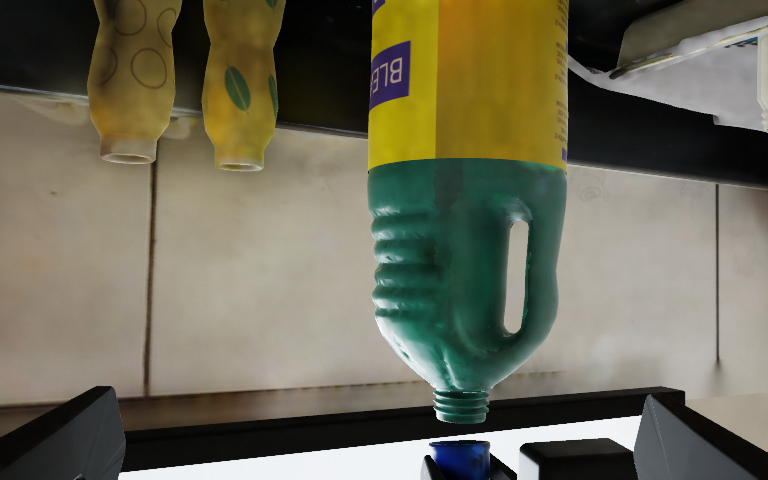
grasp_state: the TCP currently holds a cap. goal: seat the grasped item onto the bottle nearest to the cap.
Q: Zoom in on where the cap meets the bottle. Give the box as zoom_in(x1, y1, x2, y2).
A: zoom_in(400, 380, 500, 480)
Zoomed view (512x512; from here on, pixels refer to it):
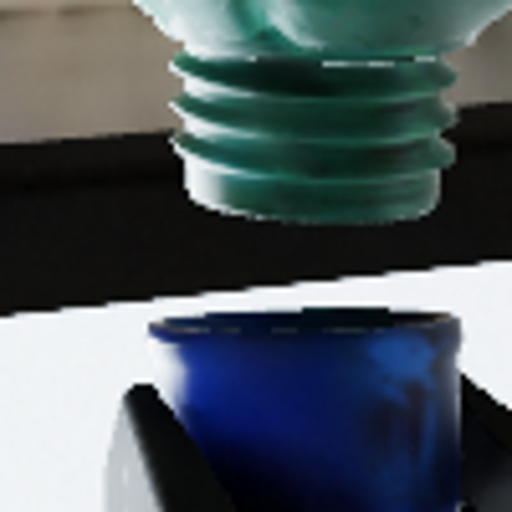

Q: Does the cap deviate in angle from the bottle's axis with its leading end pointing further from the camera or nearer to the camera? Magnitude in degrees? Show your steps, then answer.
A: Leading end at (302, 319)
10 mm back along its center line: (308, 415)
If it were straight, that would be at (301, 412)
The difference has a component of 3.9 px nearer to the camera
At about 2.48 px/mm, that's 3.9 / 2.48 = 1.6 mm
Its rear end leans asin(1.6 / 10) = 9° that way, so its leading end points further from the camera
Answer: 9° further

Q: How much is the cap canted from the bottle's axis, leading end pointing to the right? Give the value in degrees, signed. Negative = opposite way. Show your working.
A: Leading end at (302, 319)
10 mm back along its center line: (308, 415)
If it were straight, that would be at (301, 412)
The difference has a component of 6.9 px to the right
At about 9.22 px/mm, that's 6.9 / 9.22 = 0.7 mm
Its rear end leans asin(0.7 / 10) = 4° that way, so its leading end points to the left
Answer: -4
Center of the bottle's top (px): (312, 196)
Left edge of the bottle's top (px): (186, 190)
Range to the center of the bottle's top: 39.1 cm
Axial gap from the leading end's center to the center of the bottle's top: 13.8 mm
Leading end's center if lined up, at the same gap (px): (309, 325)
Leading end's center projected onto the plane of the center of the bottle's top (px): (305, 192)
